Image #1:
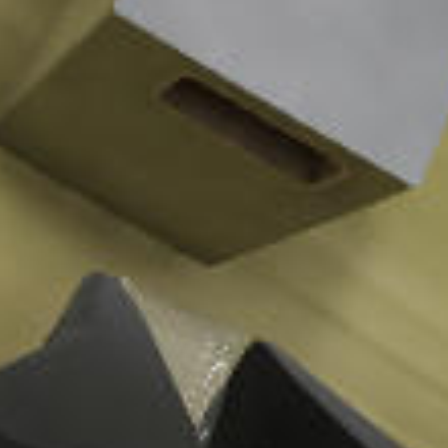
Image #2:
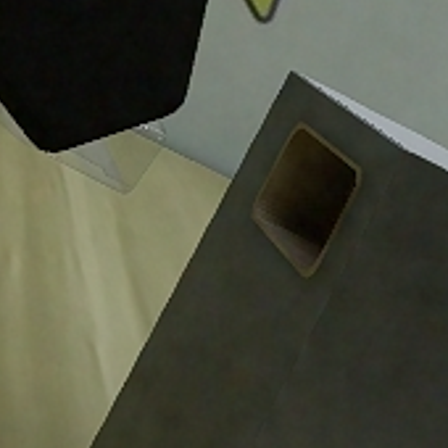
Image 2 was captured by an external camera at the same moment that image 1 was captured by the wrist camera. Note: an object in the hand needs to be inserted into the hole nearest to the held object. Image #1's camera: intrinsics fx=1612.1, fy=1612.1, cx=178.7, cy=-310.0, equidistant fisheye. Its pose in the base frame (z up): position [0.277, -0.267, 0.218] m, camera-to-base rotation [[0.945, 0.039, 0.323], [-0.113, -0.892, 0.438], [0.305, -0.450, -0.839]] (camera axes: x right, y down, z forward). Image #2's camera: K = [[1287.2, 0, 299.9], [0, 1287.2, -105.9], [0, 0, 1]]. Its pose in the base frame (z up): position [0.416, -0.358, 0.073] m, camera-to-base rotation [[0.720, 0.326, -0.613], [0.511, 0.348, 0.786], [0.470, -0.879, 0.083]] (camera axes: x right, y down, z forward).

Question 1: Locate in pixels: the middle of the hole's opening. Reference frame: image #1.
(249, 132)

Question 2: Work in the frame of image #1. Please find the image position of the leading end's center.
(170, 307)

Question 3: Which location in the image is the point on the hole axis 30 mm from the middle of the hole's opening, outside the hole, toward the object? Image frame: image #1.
(127, 376)

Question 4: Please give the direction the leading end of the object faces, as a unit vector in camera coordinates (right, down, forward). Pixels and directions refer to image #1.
[0.31, -0.75, 0.58]

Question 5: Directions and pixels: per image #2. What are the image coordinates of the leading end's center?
(130, 132)

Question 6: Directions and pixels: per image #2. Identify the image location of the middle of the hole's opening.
(303, 194)

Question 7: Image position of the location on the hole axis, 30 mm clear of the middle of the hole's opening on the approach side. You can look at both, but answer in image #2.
(60, 77)

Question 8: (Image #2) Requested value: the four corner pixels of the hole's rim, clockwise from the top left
(298, 124), (361, 175), (308, 275), (252, 211)

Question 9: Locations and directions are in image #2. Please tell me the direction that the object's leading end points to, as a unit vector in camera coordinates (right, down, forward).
[0.75, 0.51, 0.42]

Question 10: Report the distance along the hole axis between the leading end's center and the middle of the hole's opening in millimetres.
21 mm

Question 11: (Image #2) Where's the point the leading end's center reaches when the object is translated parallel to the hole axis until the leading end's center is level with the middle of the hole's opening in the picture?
(298, 212)

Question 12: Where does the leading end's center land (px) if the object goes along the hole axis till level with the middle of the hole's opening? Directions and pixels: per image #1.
(252, 141)

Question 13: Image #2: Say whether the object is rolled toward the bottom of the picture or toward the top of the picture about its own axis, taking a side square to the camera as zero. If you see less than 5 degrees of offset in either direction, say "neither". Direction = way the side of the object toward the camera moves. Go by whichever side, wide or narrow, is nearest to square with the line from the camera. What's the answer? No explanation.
down

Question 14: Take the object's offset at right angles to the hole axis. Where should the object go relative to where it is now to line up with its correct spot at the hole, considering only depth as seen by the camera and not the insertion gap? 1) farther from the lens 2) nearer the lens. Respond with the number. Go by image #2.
1

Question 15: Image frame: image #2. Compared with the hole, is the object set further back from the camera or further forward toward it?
Further forward

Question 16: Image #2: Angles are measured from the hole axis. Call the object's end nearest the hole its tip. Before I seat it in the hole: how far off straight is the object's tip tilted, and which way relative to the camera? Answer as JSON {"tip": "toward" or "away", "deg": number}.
{"tip": "away", "deg": 7.3}

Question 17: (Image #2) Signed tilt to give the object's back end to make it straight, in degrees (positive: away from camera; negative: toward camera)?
+7.3°

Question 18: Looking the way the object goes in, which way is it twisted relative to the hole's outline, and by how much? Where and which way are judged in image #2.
Clockwise, 7.8°

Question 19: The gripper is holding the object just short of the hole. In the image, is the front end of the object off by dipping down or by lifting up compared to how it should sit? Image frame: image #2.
down

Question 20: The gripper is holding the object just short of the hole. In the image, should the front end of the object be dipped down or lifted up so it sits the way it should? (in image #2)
up

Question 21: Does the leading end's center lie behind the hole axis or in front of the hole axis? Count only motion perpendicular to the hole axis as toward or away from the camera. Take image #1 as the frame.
behind
